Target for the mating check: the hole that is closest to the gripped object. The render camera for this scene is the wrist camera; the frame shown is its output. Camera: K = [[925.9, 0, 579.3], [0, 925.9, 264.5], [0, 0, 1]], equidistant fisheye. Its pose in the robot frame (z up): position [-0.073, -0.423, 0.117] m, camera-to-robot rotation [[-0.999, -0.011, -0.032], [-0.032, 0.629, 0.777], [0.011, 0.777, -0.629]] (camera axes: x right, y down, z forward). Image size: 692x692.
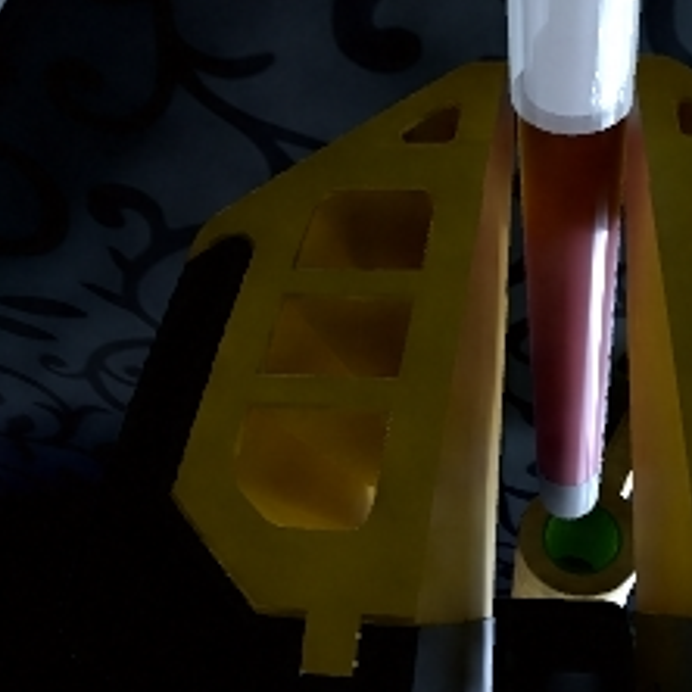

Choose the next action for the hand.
Swing the gripped object's tail end 4.2° to the right, pivoting on its leading end. Shift the gripped object 4.6 mm to the right. Then guide it straight in.
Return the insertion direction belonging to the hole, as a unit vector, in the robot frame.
[0.06, 1.00, 0.00]
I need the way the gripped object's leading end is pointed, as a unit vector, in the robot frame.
[-0.02, 1.00, -0.01]
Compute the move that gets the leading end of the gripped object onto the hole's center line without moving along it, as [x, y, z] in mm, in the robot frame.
[-4.7, 0.3, 0.0]
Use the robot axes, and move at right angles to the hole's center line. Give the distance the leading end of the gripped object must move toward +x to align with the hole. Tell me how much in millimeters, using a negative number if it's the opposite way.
-4.7
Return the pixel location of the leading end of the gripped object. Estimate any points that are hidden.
(568, 494)
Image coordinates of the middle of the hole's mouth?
(582, 537)
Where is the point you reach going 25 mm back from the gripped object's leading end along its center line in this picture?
(568, 433)
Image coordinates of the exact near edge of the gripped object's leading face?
(562, 520)
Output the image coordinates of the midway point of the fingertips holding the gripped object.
(572, 90)
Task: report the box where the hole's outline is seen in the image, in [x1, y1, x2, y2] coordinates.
[546, 505, 618, 571]
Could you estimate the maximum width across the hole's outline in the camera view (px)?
72
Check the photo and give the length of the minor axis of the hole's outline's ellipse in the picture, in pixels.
65
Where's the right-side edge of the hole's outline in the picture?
(617, 545)
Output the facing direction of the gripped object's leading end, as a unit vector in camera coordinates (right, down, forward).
[-0.01, 0.62, 0.78]
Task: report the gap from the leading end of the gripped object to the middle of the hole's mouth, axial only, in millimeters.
22.1
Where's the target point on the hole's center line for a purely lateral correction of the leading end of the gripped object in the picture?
(592, 494)
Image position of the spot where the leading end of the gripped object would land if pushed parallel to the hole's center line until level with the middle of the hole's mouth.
(560, 536)
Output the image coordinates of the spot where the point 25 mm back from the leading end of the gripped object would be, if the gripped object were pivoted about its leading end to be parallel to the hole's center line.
(580, 432)
